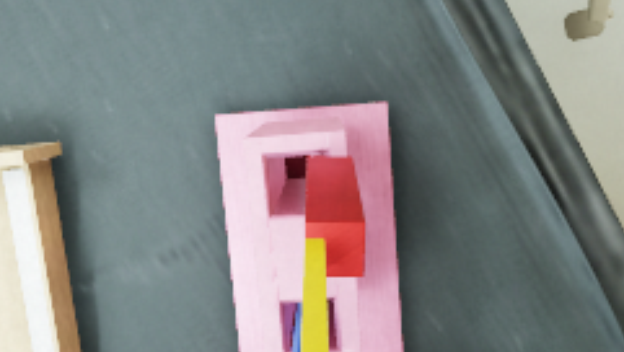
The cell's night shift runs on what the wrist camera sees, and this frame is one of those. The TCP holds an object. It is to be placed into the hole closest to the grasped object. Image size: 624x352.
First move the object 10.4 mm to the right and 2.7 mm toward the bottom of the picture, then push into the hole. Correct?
No. That move goes the wrong way. Swing the object's back end 9.4° toward the top of the picture, pivoting on its leading end. Turn it 5.3° anticlockwise, as seen from its back end. Move the object 10.4 mm to the left and 2.7 mm toward the bottom of the picture. Then guide it straight in.
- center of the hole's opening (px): [298, 184]
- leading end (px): [329, 178]
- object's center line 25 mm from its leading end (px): [331, 203]
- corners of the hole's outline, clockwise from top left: [262, 154], [328, 149], [333, 214], [268, 219]
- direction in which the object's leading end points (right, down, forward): [-0.04, -0.33, 0.94]
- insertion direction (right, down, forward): [-0.03, -0.17, 0.98]
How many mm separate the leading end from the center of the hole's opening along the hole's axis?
Hard to tell from nearly end-on: roughly 0 to 6 mm. A side view would settle it.
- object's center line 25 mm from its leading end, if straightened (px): [330, 189]
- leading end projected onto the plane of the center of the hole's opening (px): [329, 176]
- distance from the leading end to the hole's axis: 10.8 mm
